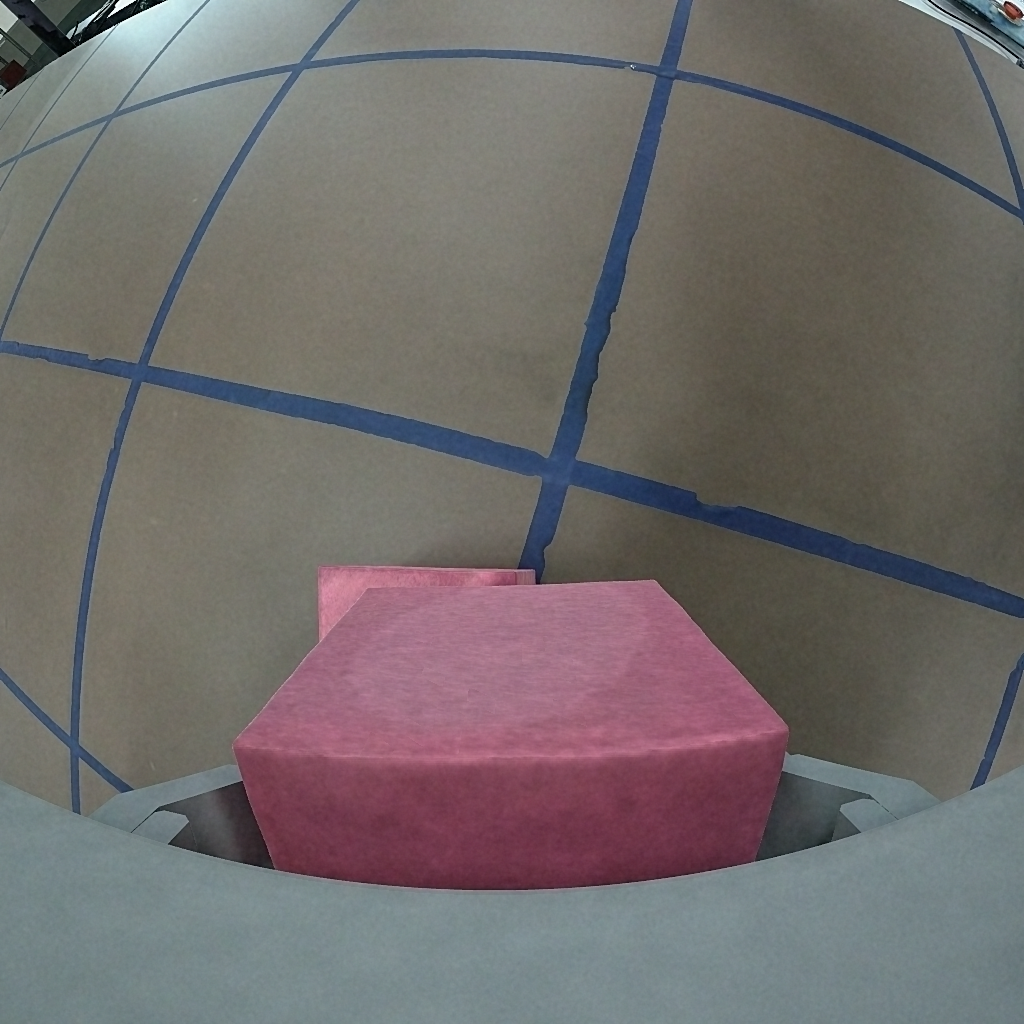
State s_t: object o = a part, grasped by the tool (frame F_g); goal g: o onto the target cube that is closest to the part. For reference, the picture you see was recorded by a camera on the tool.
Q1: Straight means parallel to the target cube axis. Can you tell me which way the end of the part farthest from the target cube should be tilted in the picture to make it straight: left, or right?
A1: Left
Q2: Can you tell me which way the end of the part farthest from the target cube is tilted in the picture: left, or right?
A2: Right
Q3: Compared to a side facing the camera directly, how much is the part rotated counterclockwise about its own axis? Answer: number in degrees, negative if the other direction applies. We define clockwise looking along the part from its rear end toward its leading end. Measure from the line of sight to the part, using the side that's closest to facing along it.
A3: 2
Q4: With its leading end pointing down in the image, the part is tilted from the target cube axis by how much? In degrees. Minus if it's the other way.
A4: -14
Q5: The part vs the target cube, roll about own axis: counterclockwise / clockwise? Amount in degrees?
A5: Counterclockwise, 1 deg
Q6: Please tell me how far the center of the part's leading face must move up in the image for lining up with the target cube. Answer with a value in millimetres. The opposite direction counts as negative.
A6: 1.1
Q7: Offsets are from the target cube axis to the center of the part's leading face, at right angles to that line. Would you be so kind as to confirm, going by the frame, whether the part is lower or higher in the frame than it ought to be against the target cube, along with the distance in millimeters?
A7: Lower, 1.1 mm
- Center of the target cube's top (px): x=411, y=673
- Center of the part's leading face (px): x=513, y=713
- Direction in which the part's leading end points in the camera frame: [0.00, -0.15, 0.99]
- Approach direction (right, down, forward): [0.14, 0.09, 0.99]
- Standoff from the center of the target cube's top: 29.2 mm
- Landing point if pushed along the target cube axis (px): x=528, y=682
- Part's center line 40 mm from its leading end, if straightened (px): x=474, y=789
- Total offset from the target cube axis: 32.9 mm
